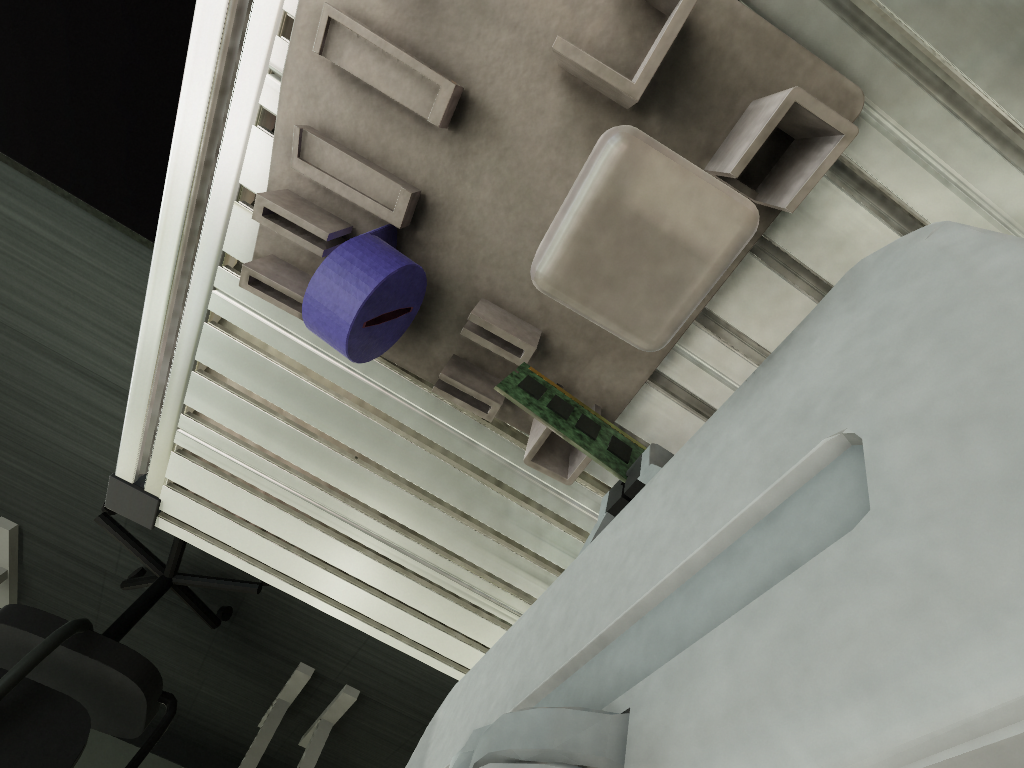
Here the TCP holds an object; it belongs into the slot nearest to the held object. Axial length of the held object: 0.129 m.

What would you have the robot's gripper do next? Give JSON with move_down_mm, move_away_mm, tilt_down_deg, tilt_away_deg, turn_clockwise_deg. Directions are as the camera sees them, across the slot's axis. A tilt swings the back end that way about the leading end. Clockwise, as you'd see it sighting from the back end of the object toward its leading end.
{"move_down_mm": 9.6, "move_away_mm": 15.8, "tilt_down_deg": 0, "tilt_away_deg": 0, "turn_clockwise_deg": 0}
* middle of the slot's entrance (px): [389, 316]
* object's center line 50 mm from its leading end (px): [614, 448]
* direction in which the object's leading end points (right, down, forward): [-0.81, -0.58, 0.11]
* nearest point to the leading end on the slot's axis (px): [500, 395]
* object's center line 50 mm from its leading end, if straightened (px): [614, 448]
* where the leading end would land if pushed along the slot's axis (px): [389, 288]
